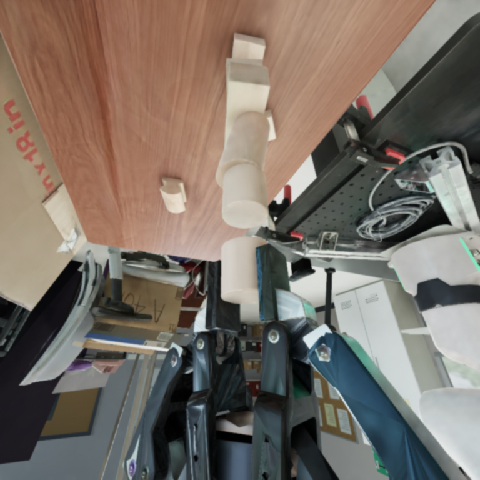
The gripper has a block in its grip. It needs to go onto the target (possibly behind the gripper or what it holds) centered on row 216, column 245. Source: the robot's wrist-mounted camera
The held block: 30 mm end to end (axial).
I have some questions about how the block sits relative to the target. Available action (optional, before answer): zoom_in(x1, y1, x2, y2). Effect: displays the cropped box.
zoom_in(170, 180, 320, 330)
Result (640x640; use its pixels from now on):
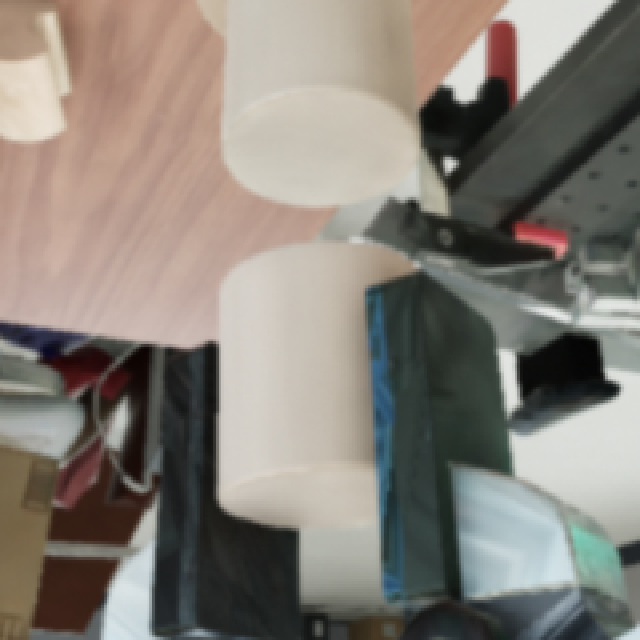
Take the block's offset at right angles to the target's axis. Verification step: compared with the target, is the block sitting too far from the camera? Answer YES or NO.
YES
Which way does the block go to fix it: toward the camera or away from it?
Toward the camera, 7.0 mm.
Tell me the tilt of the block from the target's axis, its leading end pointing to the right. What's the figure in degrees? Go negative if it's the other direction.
-1
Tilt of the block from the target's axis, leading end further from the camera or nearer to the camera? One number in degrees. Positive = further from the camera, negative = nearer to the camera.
0
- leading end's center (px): [322, 290]
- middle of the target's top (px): [321, 155]
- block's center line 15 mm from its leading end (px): [327, 391]
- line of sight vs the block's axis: 63°
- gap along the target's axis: 18.0 mm
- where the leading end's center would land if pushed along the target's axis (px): [320, 183]
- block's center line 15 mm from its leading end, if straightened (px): [324, 392]
